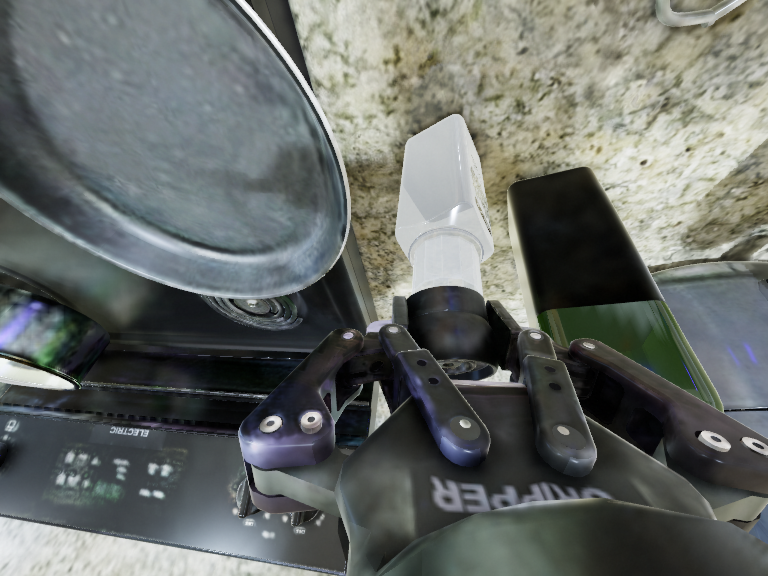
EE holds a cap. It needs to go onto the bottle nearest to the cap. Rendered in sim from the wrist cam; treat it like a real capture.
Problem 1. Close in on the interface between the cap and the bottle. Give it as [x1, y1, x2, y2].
[370, 270, 550, 450]
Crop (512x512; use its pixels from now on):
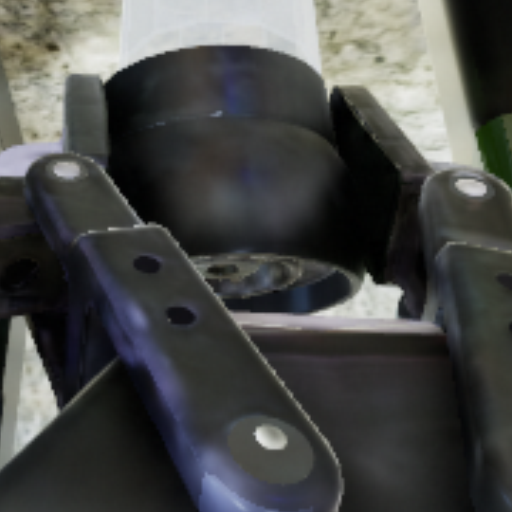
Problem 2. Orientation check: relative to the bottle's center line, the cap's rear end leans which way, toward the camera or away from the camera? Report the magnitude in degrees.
away, 6°
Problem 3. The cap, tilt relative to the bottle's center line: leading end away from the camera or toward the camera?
toward
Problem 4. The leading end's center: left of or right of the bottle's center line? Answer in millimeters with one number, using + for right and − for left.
-1.9
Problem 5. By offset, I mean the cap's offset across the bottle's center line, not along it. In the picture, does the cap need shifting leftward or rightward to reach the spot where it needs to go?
It needs shifting rightward.
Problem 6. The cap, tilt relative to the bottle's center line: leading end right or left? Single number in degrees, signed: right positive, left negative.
-4
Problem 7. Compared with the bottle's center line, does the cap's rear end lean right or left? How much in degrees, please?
right, 4°
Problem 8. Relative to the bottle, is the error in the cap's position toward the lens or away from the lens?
Away from the lens
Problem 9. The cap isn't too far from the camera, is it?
Yes, it is.
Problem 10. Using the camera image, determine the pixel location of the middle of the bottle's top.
[215, 80]
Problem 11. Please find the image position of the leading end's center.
[207, 103]
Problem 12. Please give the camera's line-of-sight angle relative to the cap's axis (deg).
63°
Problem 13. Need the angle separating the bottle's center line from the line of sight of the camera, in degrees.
55°
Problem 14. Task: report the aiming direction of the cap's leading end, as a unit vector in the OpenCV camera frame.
[0.02, -0.85, 0.52]
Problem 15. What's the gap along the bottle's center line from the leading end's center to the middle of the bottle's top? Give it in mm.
4.8 mm
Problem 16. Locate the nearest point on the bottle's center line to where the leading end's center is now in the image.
[216, 99]
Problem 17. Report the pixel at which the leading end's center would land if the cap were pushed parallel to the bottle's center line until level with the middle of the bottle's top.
[206, 84]
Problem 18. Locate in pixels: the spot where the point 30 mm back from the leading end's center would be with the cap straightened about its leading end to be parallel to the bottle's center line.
[209, 239]
